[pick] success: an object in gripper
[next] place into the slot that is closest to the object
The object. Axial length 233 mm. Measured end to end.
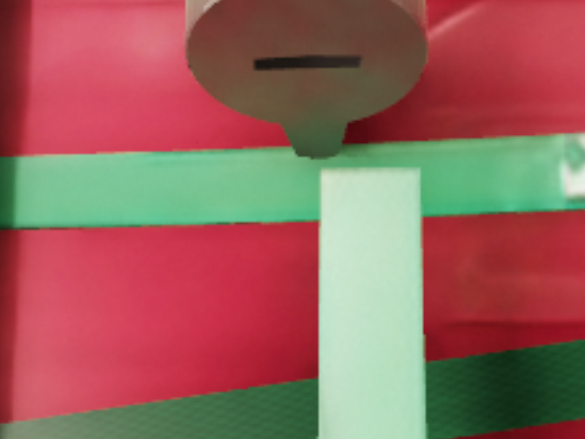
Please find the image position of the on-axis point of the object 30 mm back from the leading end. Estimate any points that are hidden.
(372, 342)
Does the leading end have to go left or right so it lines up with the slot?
Left
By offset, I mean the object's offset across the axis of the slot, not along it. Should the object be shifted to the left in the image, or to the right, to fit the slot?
It should be shifted to the left.
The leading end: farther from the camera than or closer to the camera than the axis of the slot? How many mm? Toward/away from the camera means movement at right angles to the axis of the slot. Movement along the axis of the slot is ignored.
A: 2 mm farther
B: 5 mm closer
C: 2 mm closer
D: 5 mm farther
C
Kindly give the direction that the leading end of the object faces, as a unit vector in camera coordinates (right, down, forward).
[0.00, -0.93, 0.36]
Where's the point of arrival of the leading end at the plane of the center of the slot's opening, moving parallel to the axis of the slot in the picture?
(366, 53)
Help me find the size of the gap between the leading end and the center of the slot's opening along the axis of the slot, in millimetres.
22 mm
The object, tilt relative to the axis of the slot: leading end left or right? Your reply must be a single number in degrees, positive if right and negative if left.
1.4
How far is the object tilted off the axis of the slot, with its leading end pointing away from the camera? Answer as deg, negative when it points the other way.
4.9
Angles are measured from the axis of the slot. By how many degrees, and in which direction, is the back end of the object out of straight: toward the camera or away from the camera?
4.9°, toward the camera
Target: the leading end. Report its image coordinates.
(370, 169)
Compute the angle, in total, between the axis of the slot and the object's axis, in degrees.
5.1°
